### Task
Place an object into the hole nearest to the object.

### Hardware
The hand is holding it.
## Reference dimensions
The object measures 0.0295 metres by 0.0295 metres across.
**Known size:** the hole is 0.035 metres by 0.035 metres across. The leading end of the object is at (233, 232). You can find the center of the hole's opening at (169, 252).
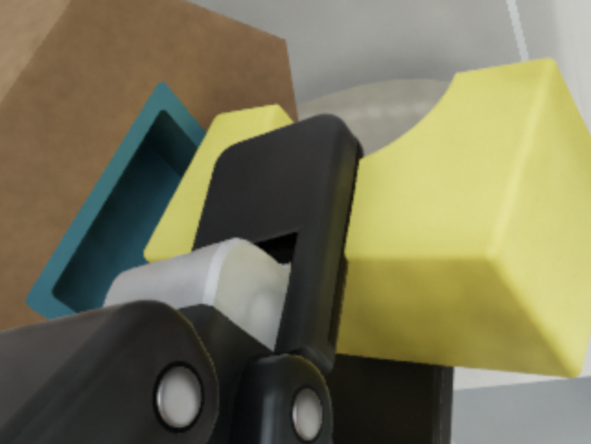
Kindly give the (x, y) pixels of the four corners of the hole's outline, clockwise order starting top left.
(162, 106), (260, 221), (176, 382), (49, 293)

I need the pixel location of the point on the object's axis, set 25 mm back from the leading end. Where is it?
(346, 229)

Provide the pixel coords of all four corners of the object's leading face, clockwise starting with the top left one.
(215, 112), (308, 213), (249, 347), (137, 256)

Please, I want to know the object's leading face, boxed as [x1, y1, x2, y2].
[137, 112, 308, 347]

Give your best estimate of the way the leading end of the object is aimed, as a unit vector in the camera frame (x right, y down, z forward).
[-0.76, 0.00, 0.65]

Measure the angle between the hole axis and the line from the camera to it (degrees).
47

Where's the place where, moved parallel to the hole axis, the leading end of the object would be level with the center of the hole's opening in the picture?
(204, 226)

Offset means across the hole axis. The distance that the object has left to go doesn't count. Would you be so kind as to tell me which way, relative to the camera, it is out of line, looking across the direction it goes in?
Away from the camera

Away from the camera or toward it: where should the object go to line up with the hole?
Toward it

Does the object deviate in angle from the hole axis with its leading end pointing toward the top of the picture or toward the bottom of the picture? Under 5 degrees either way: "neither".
Down

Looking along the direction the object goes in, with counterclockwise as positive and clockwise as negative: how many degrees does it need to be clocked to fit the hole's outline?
3°

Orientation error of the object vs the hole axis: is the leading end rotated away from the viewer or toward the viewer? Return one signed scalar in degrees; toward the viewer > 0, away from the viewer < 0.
-8

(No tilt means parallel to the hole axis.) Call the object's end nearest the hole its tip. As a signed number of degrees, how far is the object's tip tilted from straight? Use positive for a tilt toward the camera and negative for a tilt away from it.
-8°

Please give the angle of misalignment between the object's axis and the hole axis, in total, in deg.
13

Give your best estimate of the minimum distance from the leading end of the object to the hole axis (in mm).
9
